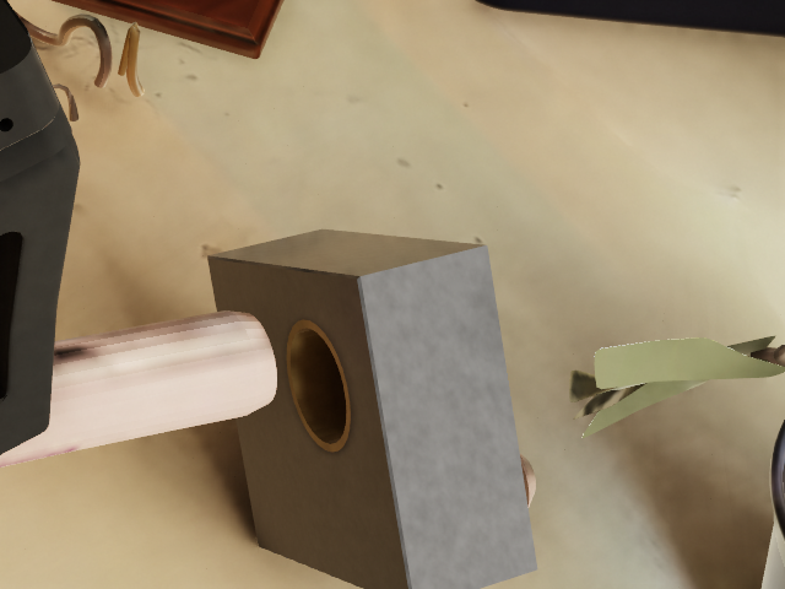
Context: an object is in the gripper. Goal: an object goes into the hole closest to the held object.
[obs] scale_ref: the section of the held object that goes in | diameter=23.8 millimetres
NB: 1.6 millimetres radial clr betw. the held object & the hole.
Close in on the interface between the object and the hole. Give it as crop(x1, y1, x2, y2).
crop(0, 110, 470, 580)
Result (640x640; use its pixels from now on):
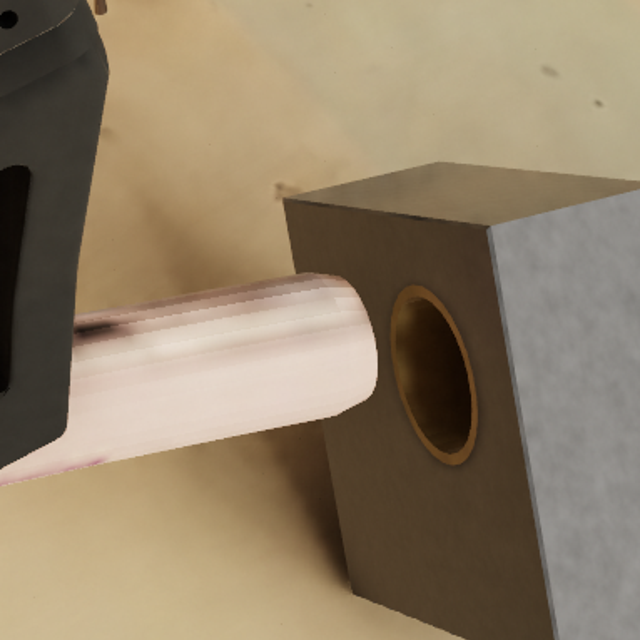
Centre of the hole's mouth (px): (432, 375)
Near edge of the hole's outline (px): (466, 367)
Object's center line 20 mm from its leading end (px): (235, 365)
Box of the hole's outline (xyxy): [395, 296, 471, 454]
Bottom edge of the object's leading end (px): (364, 401)
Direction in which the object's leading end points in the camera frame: [0.86, -0.21, 0.46]
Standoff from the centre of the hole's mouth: 17.0 mm
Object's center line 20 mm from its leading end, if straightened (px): (235, 366)
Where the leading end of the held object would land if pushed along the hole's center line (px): (440, 313)

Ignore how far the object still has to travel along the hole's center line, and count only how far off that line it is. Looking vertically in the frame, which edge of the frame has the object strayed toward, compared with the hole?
The top edge

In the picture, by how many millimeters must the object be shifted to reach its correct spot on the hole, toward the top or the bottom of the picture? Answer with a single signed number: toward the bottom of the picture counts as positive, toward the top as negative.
+9.5 mm

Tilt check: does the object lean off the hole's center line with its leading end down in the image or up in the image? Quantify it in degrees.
1° down

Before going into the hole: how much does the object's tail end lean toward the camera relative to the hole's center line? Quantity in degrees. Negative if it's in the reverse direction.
0

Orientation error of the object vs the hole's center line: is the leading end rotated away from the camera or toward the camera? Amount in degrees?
0°

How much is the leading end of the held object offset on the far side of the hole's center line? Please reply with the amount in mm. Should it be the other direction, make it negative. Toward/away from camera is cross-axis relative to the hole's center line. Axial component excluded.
-9.2
